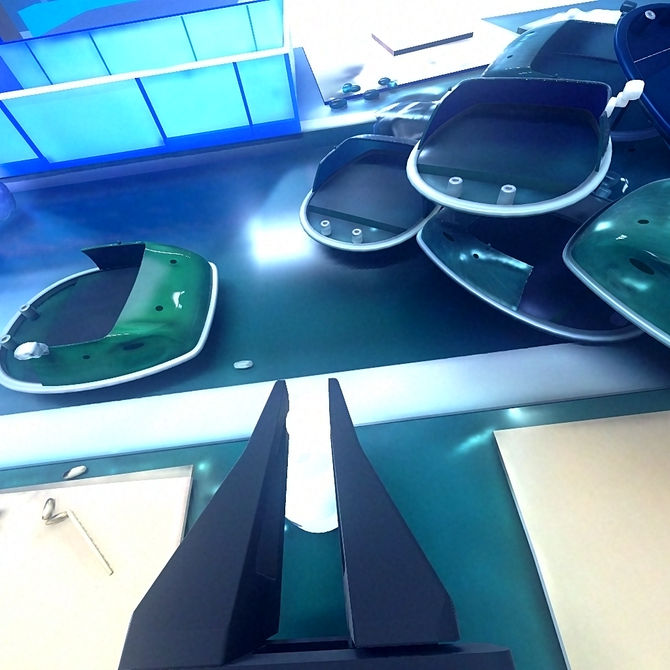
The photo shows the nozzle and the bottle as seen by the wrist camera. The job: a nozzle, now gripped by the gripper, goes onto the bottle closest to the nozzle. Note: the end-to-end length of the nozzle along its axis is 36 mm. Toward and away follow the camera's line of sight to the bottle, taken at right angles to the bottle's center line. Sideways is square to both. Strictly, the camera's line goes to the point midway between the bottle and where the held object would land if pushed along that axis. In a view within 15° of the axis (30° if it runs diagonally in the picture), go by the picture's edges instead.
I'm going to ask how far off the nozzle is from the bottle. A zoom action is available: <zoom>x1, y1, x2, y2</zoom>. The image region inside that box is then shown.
<zoom>250, 350, 400, 500</zoom>
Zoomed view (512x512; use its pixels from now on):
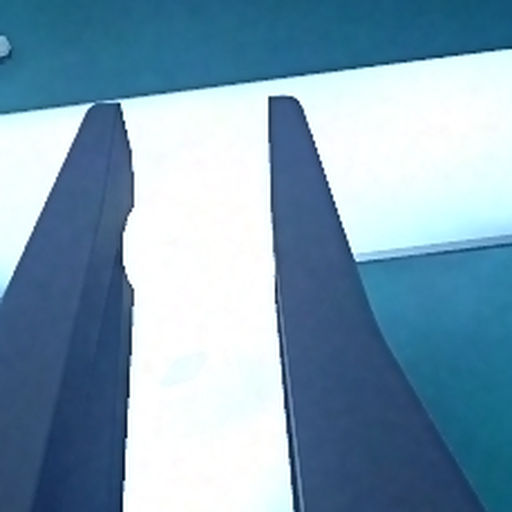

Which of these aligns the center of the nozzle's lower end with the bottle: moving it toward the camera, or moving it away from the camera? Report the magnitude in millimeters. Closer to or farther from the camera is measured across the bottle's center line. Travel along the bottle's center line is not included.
Toward, 2.5 mm

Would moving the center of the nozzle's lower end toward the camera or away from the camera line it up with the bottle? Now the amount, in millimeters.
Toward, 2.5 mm

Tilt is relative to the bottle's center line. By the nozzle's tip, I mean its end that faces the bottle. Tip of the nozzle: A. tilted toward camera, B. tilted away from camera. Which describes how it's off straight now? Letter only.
B

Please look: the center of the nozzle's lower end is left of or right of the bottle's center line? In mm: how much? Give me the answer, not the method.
Right, 8.2 mm

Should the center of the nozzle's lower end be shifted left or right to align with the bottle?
Left
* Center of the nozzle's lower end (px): (208, 261)
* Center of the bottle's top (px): (172, 346)
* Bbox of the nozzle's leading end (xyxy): [136, 189, 279, 337]
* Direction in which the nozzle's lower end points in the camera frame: [0.01, 0.37, 0.93]

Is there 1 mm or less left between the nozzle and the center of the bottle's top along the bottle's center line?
No
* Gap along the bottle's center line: 11.9 mm
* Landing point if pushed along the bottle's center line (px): (222, 297)
